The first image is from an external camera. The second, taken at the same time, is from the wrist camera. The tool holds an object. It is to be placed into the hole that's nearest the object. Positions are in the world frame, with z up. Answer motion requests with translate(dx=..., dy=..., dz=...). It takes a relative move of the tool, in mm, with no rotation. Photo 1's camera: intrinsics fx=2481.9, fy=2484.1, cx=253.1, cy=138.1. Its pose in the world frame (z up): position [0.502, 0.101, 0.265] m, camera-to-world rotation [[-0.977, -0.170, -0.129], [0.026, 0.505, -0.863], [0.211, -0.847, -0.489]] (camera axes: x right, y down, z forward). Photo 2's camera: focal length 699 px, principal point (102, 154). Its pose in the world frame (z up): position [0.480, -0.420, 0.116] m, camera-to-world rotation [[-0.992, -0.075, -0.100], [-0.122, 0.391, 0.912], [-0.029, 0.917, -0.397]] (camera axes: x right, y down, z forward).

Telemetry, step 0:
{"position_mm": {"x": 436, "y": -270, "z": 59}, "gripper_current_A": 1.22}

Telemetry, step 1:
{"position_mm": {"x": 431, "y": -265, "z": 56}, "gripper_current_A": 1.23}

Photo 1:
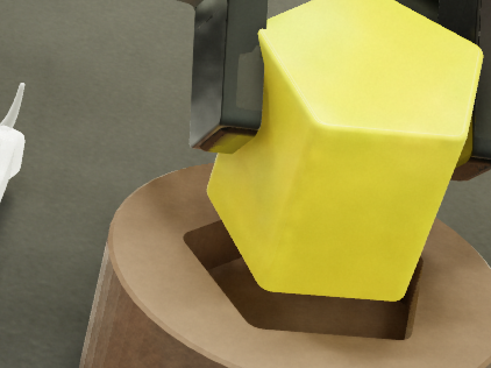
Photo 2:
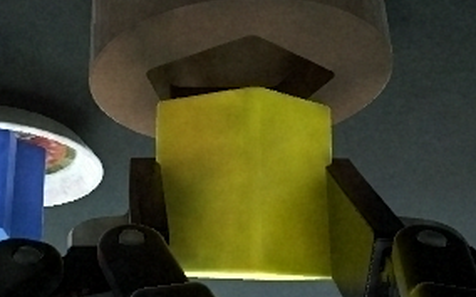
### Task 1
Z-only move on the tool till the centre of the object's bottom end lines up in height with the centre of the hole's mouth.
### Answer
translate(dx=0, dy=0, dz=-8)
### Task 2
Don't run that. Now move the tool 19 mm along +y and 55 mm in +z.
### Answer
translate(dx=0, dy=19, dz=55)
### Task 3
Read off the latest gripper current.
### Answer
1.23 A
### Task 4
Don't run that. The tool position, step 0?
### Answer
{"x": 436, "y": -270, "z": 59}
